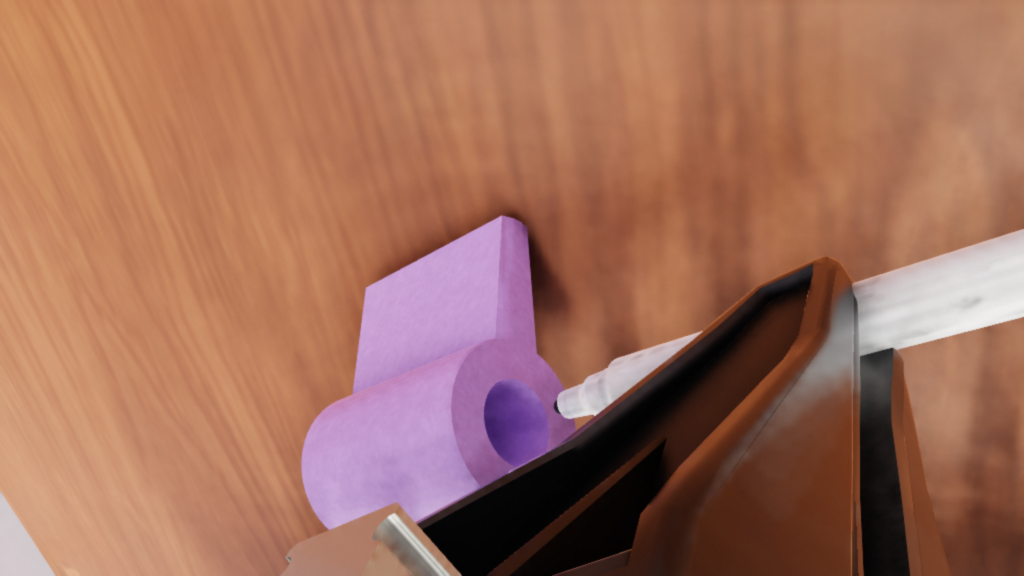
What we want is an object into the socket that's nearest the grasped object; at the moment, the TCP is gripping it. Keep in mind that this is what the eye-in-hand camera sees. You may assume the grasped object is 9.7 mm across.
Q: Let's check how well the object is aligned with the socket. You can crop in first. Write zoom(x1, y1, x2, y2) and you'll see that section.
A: zoom(440, 290, 680, 530)
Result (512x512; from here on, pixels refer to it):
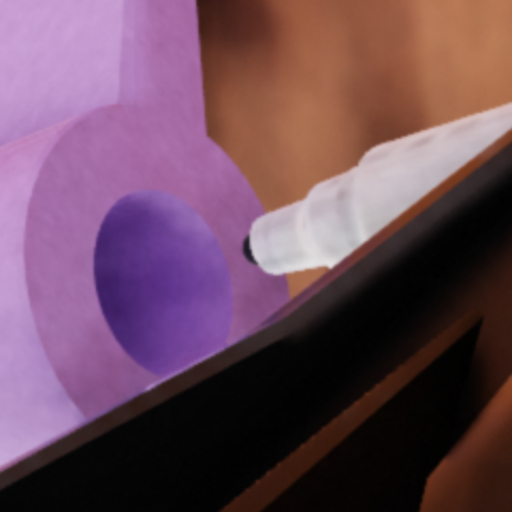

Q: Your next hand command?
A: Shift the object 5 mm nearer to the camera. Then slide it straight in.
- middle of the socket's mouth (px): (165, 283)
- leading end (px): (247, 251)
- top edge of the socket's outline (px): (136, 190)
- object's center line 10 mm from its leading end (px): (343, 224)

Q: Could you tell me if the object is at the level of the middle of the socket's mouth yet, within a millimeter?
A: no
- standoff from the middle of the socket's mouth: 5 mm
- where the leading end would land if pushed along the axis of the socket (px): (205, 264)
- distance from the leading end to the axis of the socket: 5 mm
